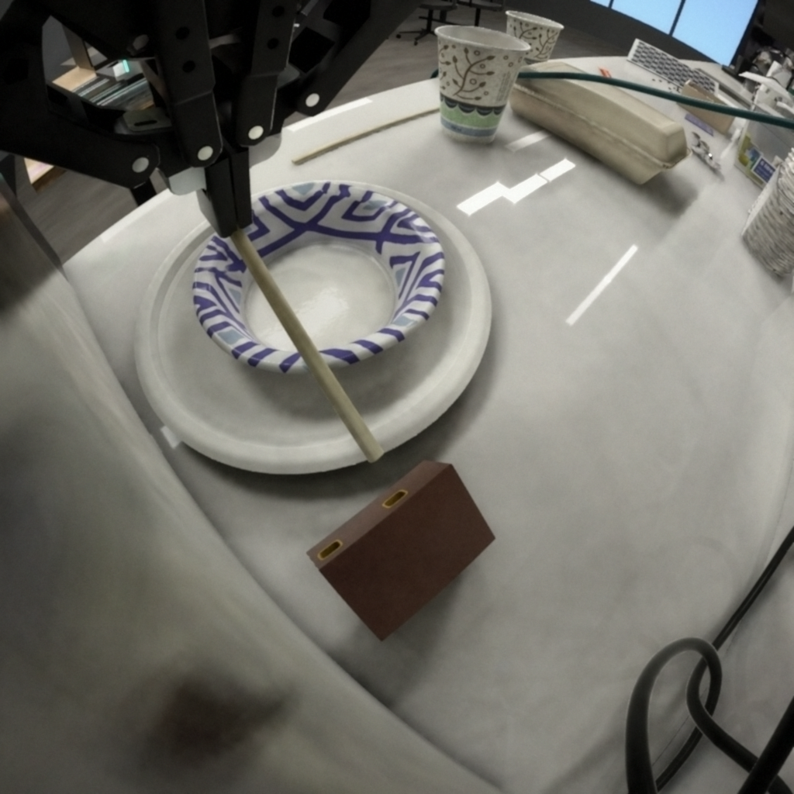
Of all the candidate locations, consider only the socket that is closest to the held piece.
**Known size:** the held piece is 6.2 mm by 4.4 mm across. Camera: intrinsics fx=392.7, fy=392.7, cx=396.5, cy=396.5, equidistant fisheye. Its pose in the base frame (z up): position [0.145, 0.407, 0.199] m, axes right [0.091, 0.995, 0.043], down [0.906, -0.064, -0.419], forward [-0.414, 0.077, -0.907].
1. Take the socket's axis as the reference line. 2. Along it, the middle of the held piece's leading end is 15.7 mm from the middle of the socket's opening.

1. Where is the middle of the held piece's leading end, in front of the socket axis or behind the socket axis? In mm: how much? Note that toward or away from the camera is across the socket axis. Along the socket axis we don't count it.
behind, 4.0 mm
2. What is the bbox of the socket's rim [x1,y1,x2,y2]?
[384, 491, 405, 506]
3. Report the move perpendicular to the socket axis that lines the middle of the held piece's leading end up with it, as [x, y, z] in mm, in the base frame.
[3.2, -1.9, 3.1]
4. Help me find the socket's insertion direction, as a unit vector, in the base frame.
[0.74, 0.47, -0.48]
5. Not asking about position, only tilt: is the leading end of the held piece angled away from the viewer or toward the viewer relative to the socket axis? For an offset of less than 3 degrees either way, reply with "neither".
neither
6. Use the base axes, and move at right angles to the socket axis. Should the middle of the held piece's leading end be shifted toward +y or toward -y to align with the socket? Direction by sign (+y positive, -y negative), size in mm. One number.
-1.9
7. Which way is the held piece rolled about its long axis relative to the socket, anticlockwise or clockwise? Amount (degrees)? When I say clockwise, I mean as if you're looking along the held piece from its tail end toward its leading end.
Can't tell exactly from this view: somewhere between 14 degrees anticlockwise and 42 degrees anticlockwise. A closer look or another angle would help.
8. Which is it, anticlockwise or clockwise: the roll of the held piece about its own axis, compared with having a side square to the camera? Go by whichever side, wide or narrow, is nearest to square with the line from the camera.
anticlockwise
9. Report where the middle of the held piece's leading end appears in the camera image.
[377, 457]
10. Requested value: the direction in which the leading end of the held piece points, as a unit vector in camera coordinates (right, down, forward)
[0.52, 0.84, 0.16]
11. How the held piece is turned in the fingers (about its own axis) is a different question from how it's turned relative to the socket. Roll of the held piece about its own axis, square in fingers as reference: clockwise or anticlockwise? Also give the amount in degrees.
Hard to tell from this view: somewhere between 6 degrees anticlockwise and 34 degrees anticlockwise. A closer look or another angle would help.
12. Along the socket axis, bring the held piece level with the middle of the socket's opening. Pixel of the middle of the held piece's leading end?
[398, 491]
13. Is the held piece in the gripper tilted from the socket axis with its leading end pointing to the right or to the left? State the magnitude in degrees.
right, 1 degree
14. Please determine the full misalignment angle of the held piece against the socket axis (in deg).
1 degree
